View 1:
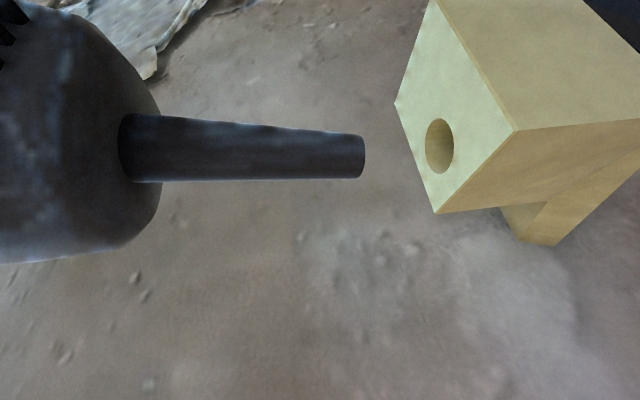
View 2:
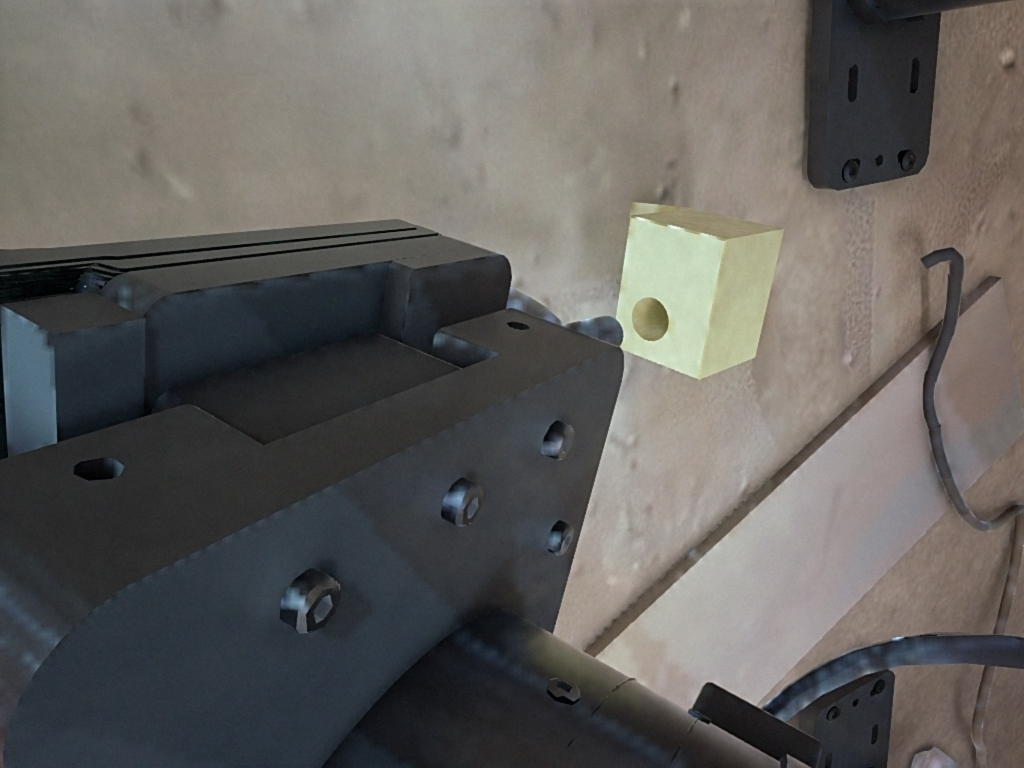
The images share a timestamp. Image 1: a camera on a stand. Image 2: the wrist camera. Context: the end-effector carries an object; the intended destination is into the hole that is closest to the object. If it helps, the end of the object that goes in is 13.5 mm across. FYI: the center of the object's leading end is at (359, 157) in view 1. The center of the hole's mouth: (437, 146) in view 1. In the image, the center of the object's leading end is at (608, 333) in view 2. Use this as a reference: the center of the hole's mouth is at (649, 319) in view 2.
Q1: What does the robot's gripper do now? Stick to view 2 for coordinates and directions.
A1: Swing the object's tail end 9° away from the viewer, pivoting on its leading end. Shift the object 1 mm toward the top of the picture. Then slide it straight in.
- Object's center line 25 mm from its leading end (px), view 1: (264, 153)
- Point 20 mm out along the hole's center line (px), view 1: (367, 154)
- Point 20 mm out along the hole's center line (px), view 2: (613, 329)
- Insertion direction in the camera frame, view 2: [0.71, -0.22, 0.67]
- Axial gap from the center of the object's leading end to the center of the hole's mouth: 22 mm
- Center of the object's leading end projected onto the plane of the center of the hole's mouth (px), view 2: (649, 321)
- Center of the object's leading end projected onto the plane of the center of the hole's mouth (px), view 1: (438, 148)
